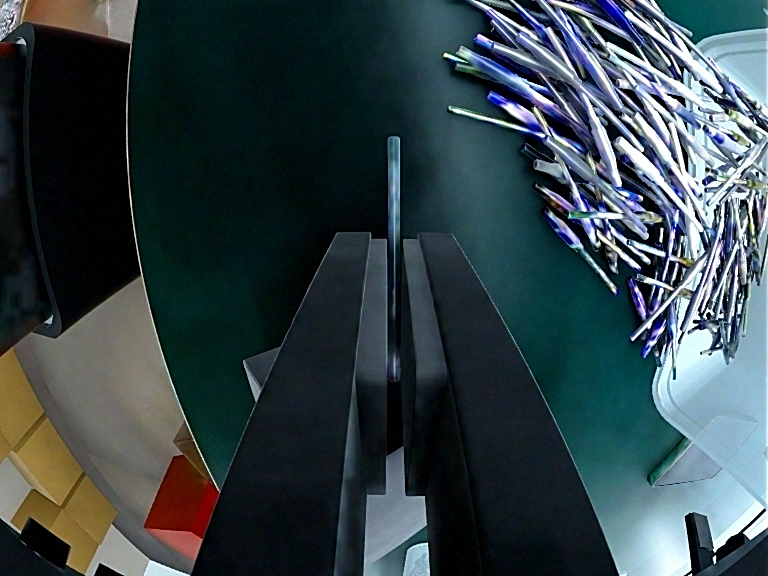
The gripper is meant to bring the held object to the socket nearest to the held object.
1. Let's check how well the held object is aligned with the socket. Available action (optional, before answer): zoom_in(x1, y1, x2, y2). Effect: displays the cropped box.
zoom_in(260, 220, 500, 460)
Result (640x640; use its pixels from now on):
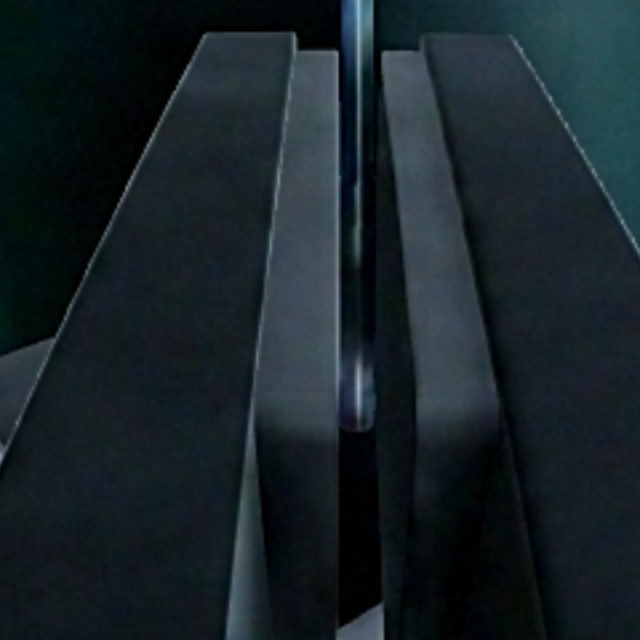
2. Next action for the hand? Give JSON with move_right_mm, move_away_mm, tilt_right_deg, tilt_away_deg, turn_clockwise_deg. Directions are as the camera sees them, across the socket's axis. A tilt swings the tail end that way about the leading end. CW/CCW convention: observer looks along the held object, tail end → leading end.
{"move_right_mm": 0.0, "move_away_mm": -7.3, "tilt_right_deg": -2, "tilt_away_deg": -7, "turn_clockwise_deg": 0}
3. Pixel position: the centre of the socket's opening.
[357, 501]
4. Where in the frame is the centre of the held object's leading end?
[355, 424]
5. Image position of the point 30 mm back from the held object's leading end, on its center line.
[357, 69]
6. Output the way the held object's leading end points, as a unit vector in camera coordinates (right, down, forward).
[0.01, 0.96, 0.29]
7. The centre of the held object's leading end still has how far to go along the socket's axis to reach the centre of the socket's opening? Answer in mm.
2 mm
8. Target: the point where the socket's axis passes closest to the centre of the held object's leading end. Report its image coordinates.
[356, 483]
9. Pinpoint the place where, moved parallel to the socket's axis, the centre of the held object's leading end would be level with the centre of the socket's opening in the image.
[355, 442]
